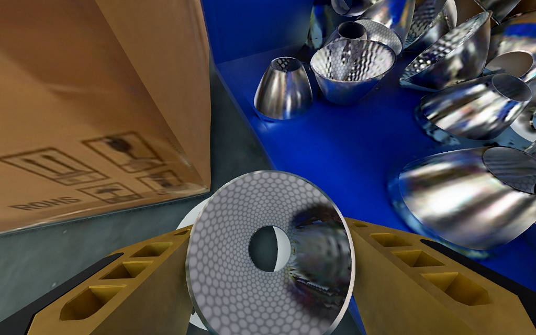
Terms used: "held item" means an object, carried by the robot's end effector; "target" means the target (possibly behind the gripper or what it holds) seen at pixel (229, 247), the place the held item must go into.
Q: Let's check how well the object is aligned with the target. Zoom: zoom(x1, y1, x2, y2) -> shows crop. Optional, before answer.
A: zoom(90, 45, 380, 335)
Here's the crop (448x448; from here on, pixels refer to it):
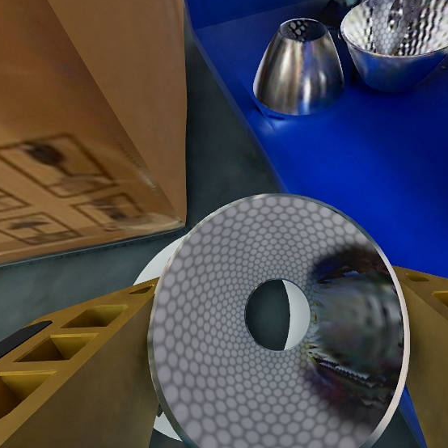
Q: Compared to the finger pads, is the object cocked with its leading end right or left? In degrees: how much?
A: left, 1 degree
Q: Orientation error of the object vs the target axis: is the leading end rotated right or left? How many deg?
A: 0 degrees
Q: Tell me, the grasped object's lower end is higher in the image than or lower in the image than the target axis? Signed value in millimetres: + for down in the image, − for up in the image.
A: +1
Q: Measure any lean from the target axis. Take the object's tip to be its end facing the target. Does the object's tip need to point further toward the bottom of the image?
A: Yes
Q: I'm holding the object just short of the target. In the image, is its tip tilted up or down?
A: Up
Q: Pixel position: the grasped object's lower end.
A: (277, 312)
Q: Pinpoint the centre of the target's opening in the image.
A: (215, 312)
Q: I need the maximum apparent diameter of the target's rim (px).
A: 179 px
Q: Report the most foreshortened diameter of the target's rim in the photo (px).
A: 151 px
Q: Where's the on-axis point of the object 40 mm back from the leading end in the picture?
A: (277, 307)
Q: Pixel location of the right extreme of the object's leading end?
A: (314, 312)
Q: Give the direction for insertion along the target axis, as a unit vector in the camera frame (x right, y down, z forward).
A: [0.00, 0.54, 0.84]
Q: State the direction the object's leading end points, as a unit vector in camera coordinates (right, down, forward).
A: [0.01, 0.47, 0.88]
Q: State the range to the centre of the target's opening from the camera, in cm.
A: 13.6 cm
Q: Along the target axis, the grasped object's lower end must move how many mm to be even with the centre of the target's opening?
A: Can't tell exactly when looking along the axis: roughly 0 to 10 mm. A look from the side would help.
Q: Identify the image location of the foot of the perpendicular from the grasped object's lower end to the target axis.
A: (213, 311)
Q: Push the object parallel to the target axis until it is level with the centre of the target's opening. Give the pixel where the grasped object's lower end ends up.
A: (277, 314)
